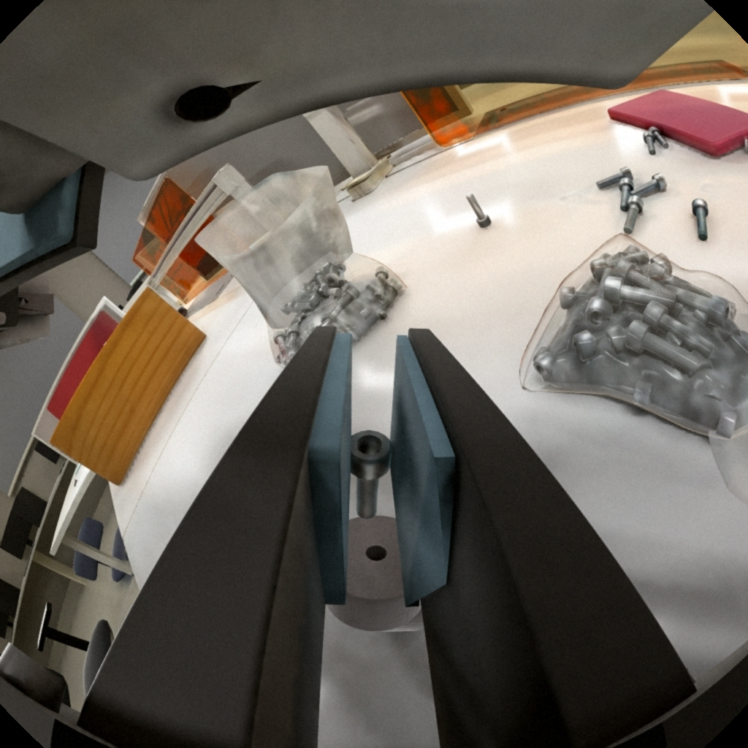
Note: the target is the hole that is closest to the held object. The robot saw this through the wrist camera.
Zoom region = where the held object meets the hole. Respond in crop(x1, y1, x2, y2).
crop(250, 390, 460, 600)
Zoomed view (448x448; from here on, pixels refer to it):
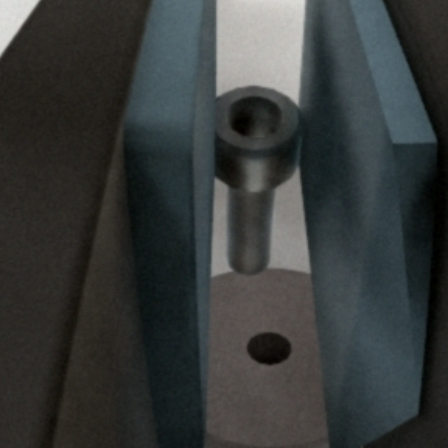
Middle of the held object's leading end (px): (248, 258)
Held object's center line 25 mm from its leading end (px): (254, 123)
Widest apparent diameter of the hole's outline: 45 px
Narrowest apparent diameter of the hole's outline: 33 px
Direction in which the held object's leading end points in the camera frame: [-0.04, 0.82, 0.58]
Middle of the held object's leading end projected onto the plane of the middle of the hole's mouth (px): (246, 361)
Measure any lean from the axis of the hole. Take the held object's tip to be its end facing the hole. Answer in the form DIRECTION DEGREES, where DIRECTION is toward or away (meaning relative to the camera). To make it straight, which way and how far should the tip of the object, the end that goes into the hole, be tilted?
toward 15
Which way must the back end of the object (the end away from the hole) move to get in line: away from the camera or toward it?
Away from the camera
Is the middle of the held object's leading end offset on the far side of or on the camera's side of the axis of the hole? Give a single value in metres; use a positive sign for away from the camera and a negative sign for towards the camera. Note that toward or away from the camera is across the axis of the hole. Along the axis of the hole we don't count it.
-0.0026
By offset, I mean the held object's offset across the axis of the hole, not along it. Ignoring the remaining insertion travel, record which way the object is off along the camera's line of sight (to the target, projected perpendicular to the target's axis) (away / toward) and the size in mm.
Toward, 2.6 mm
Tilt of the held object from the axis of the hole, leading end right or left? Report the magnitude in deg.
Left, 1°
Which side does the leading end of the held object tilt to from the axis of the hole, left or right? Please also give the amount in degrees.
Left, 1°
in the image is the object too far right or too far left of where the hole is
too far left
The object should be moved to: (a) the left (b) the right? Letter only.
b
